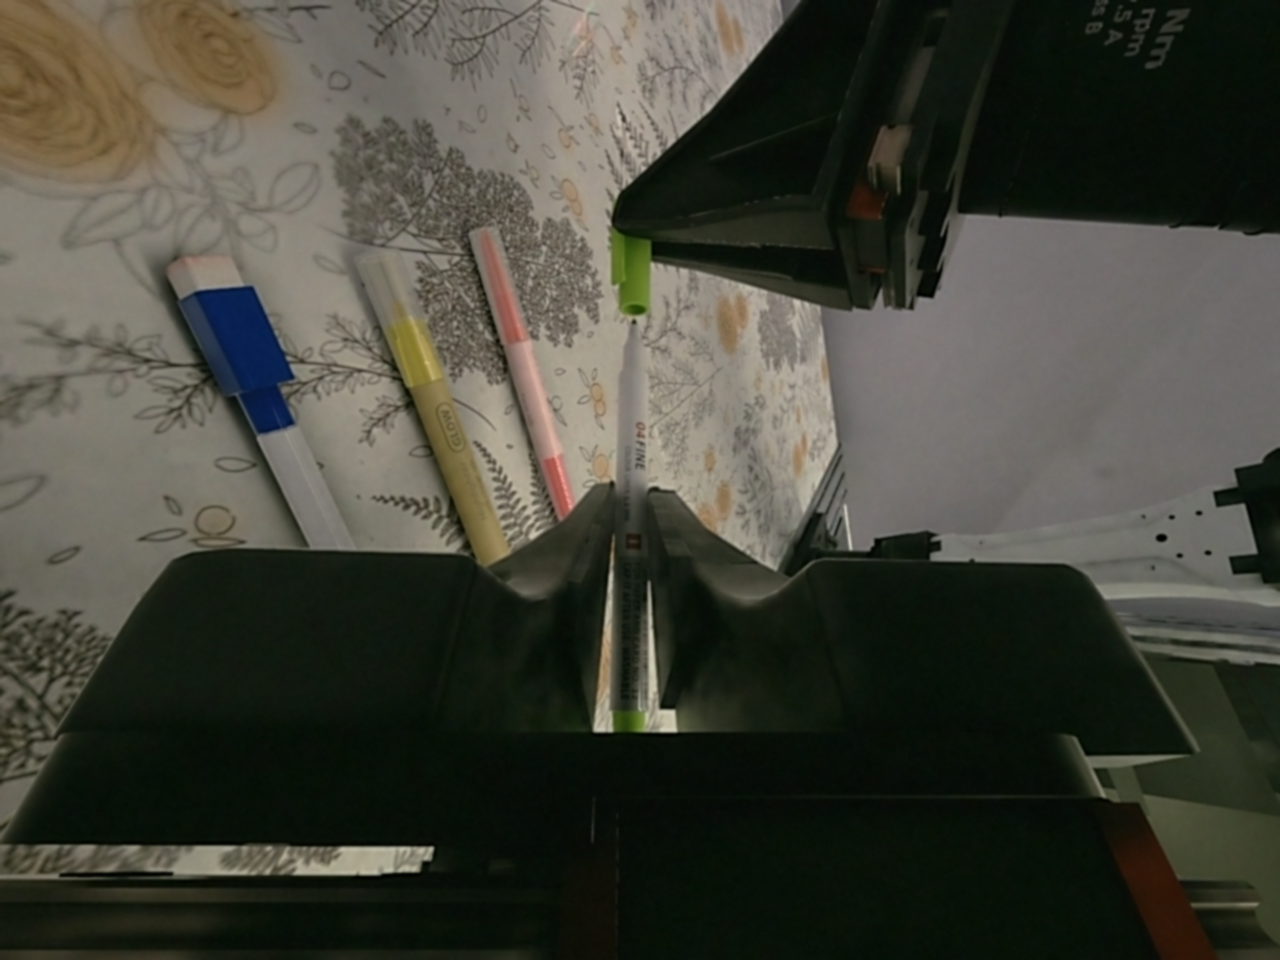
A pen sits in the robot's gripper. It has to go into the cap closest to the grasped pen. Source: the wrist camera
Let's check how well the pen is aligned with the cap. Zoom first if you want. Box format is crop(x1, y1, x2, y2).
crop(570, 280, 710, 420)
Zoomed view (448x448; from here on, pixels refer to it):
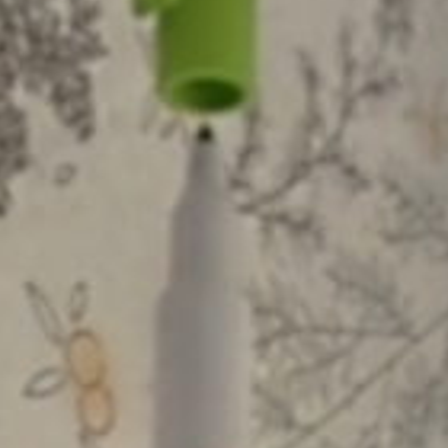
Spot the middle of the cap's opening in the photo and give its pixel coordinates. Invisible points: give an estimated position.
(206, 94)
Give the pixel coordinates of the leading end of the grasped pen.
(205, 124)
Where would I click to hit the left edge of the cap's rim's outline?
(168, 93)
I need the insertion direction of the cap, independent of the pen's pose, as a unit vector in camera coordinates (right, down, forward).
[0.01, -1.00, 0.10]
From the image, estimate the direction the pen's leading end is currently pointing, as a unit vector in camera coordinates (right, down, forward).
[0.01, -0.93, 0.37]
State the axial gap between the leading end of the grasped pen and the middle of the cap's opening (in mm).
4.3 mm
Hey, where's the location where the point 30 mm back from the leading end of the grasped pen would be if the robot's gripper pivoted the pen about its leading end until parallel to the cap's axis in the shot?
(203, 391)
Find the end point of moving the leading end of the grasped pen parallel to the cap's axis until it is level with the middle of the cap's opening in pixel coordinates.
(206, 87)
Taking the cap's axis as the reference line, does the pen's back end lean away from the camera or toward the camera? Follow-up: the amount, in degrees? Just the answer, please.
toward, 16°
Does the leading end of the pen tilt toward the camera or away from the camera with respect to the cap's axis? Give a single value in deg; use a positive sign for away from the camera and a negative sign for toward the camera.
16
